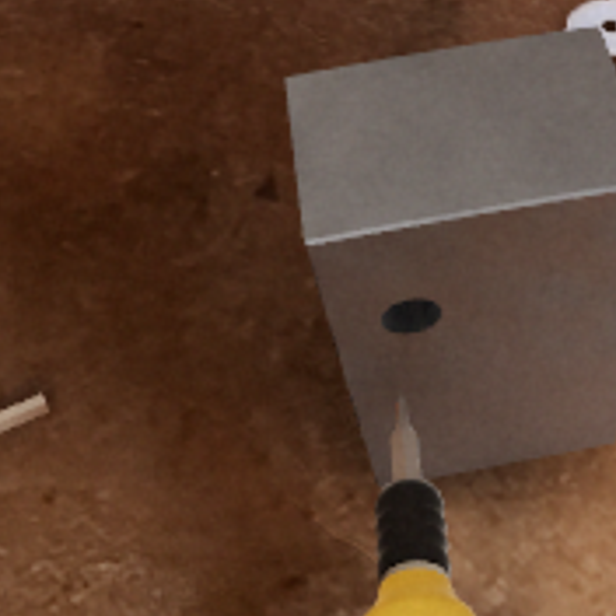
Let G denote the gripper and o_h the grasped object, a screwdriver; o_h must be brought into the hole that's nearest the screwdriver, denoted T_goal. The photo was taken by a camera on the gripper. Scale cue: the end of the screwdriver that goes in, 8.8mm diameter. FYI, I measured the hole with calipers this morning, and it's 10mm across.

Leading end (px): (401, 397)
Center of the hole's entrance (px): (411, 316)
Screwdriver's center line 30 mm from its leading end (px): (412, 551)
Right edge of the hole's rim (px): (442, 311)
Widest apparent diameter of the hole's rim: 62 px
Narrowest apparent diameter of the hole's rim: 34 px
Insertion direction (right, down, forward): [-0.18, -0.86, 0.48]
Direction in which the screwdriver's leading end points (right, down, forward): [-0.10, -0.70, 0.70]
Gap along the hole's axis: 12.3 mm
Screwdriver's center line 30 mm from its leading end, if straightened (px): (433, 575)
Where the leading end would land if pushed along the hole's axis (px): (389, 331)
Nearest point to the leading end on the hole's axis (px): (424, 382)

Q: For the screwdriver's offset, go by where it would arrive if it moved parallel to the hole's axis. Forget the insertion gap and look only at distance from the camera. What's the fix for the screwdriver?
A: Move it toward the camera.

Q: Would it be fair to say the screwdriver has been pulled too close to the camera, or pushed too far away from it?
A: pushed

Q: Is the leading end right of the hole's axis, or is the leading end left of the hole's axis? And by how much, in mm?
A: Left, 3.9 mm

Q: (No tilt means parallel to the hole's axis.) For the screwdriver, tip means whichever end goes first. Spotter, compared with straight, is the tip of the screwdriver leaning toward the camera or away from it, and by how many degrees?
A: Away from the camera, 16°

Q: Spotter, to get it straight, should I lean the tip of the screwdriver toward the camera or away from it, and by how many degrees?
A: Toward the camera, 16°
